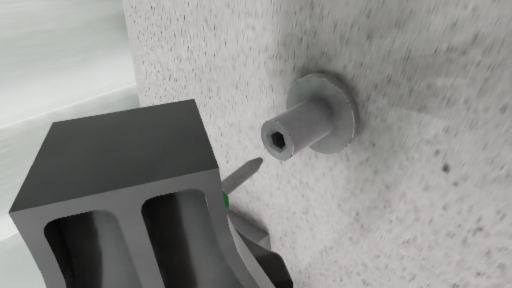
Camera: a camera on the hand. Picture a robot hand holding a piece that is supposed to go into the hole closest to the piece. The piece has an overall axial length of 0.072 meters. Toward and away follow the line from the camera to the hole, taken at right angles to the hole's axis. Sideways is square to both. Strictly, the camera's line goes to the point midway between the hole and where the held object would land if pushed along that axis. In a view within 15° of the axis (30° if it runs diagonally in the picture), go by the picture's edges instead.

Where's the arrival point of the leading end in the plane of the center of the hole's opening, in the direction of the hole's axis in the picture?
(271, 153)
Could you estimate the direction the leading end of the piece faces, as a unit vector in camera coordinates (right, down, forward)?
[0.63, -0.46, 0.62]
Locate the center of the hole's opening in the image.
(276, 140)
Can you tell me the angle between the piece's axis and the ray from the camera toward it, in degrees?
52
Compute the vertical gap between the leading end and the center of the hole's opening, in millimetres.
7.5
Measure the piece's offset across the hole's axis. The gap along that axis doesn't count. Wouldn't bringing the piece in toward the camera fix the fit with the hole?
Yes
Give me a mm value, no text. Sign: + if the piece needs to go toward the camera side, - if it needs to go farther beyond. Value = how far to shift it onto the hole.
8.6
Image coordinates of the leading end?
(261, 159)
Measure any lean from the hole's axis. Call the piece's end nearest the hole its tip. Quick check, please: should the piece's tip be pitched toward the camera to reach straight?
Yes
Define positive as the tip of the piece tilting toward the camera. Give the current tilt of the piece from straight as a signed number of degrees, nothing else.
-3
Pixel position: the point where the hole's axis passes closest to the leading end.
(265, 146)
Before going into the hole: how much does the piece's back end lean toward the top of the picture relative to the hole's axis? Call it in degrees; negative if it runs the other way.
-5
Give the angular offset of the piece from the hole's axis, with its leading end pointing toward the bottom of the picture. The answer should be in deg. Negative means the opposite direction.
-5
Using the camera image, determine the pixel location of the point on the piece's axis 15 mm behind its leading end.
(241, 174)
